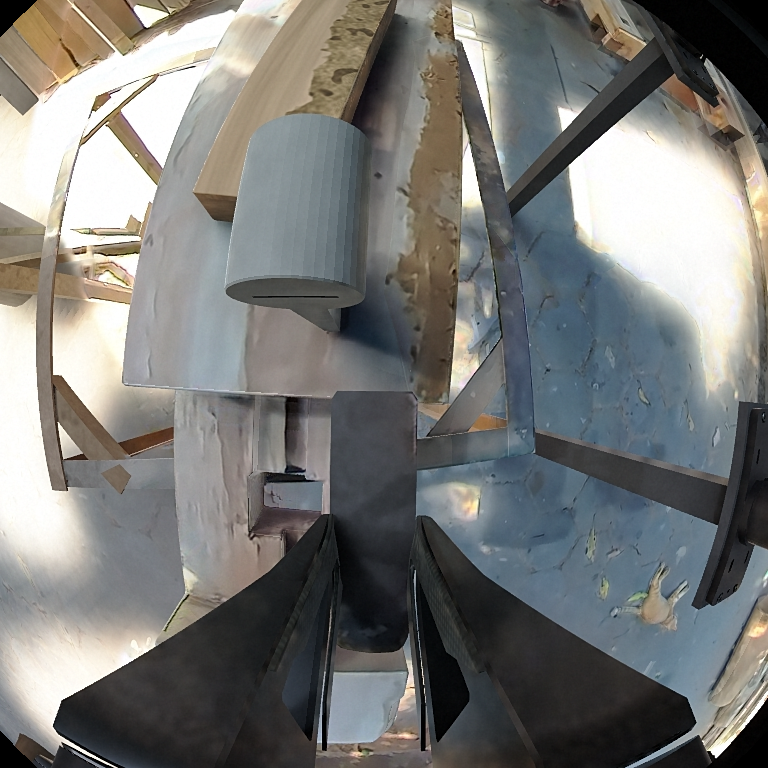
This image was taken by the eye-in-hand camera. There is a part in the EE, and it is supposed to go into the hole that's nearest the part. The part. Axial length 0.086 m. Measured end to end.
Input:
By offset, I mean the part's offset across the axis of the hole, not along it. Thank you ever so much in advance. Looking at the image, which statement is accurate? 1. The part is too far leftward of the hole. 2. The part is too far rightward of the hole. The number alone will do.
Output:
2
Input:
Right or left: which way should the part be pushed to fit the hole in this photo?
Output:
It should be pushed to the left.
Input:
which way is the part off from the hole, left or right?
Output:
right
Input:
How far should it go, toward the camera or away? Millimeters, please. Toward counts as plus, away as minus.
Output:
-4.6 mm
